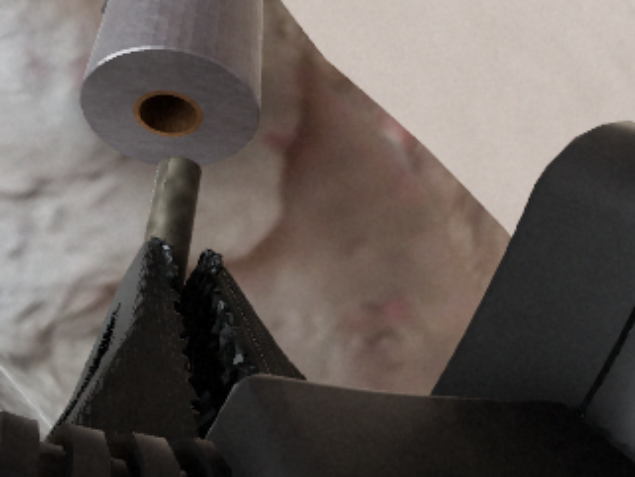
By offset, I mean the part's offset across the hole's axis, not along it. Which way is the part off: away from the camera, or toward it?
away
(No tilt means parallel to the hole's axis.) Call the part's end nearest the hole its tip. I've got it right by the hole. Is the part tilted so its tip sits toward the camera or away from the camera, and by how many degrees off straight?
Tip toward the camera, 4°
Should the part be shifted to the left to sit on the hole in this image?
Yes
